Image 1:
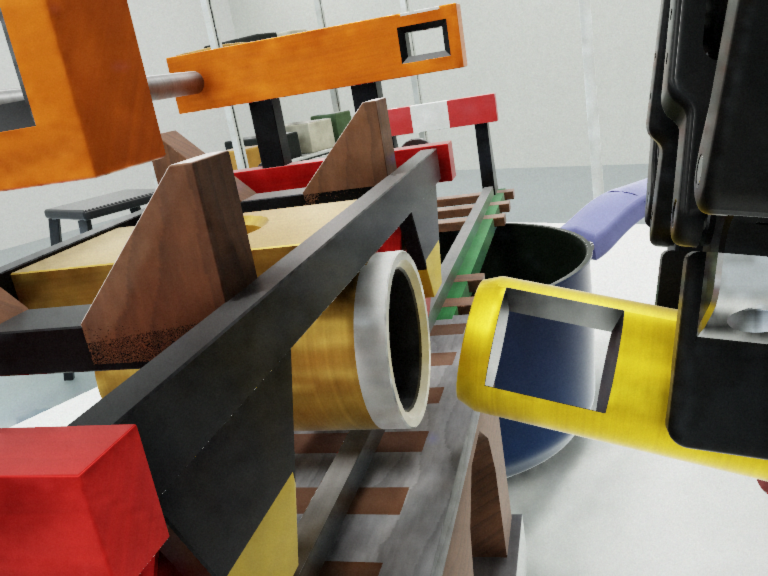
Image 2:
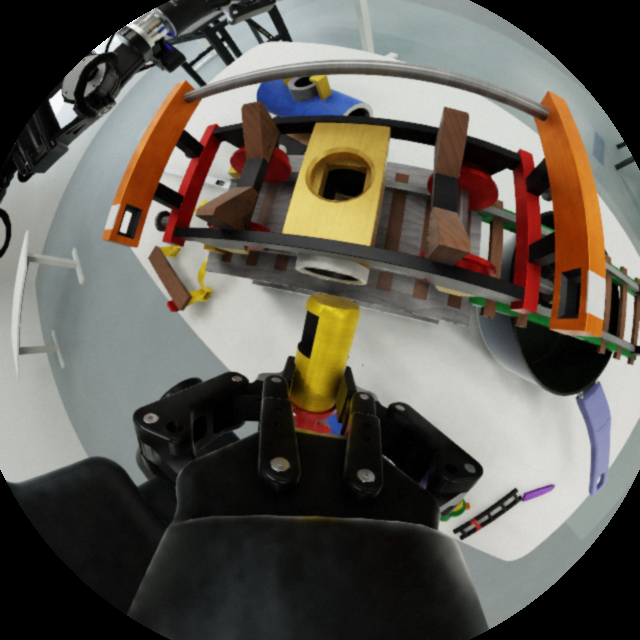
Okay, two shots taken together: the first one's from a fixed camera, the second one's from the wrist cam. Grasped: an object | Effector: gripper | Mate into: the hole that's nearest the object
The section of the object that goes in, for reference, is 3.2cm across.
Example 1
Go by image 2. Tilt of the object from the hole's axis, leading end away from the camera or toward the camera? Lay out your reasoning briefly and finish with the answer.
If it were straight, the object would be seen about 89° from end-on
It's seen about 103° from end-on
Its back end leans 103 - 89 = 14° away from the camera, so its leading end points toward the camera
So: Toward

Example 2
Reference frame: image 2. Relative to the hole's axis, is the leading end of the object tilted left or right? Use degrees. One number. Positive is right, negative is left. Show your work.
Leading end at (335, 300)
50 mm back along its center line: (317, 375)
If it were straight, that would be at (316, 384)
The difference has a component of 0.8 px left
At about 1.63 px/mm, that's 0.8 / 1.63 = 0.5 mm
Its back end leans asin(0.5 / 50) = 1° that way, so its leading end points right
So: +1

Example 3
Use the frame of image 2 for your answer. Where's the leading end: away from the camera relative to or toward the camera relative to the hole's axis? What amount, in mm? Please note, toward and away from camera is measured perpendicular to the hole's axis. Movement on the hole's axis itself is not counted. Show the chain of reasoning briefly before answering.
Image 2: leading end at (335, 300), hole at (330, 275)
Image 1: leading end at (470, 339), hole at (409, 337)
Let g be the gap along the axis, d the offset away from image 2's camera, and s the offset to the right in image 2
s ≈ 5.5 mm
In image 2 it looks 13.4 mm out along the axis: 0.99 g + 0.12 d = 13.4
In image 1 it looks 1.1 mm across the axis (down is positive): 0.98 d - 0.19 s = 1.1
Solving: g = 13.3 mm, d = 2.2 mm
So: Away, 2.2 mm
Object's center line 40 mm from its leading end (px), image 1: (648, 377)
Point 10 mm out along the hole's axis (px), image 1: (452, 335)
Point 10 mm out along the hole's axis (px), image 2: (326, 293)
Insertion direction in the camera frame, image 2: [0.21, -0.97, -0.07]
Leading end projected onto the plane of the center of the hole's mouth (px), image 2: (340, 278)
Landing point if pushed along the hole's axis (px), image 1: (415, 341)
